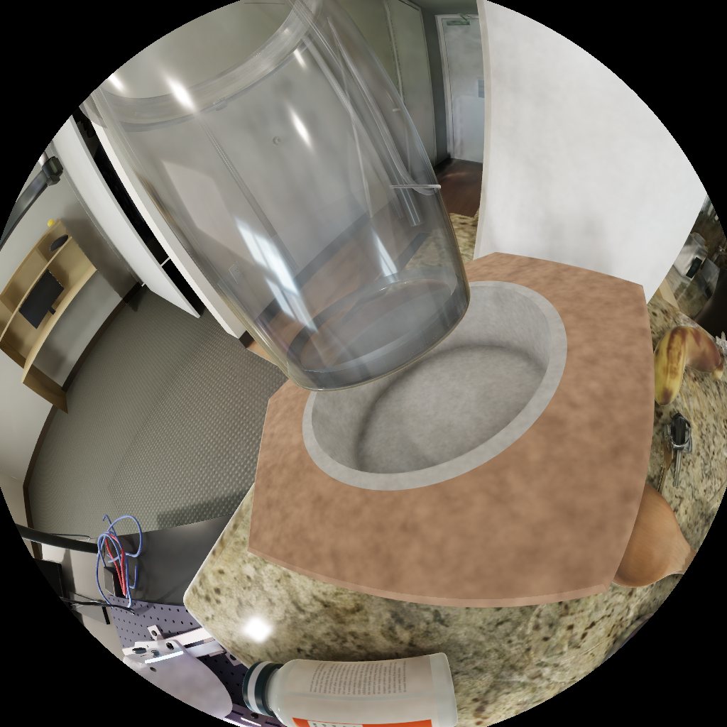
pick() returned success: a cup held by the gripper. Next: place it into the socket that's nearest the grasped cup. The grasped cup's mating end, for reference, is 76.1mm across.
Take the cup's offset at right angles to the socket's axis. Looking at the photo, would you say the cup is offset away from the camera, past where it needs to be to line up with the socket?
Yes
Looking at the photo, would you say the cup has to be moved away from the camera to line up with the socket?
No
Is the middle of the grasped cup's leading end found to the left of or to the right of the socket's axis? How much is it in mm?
Left, 7.2 mm
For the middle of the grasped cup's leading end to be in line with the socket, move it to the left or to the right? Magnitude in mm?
Right, 7.2 mm
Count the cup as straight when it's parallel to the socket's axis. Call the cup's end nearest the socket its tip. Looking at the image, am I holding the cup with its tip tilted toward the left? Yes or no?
Yes
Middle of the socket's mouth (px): (417, 354)
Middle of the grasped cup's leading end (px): (376, 326)
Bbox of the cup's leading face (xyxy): [294, 281, 470, 395]
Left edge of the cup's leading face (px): (294, 369)
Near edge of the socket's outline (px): (477, 446)
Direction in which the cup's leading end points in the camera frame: [0.45, 0.76, 0.47]
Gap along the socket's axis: 6.5 mm
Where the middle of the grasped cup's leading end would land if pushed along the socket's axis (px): (384, 340)
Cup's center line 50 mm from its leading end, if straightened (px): (297, 208)
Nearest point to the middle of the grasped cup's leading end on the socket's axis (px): (408, 337)
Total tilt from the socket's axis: 4°
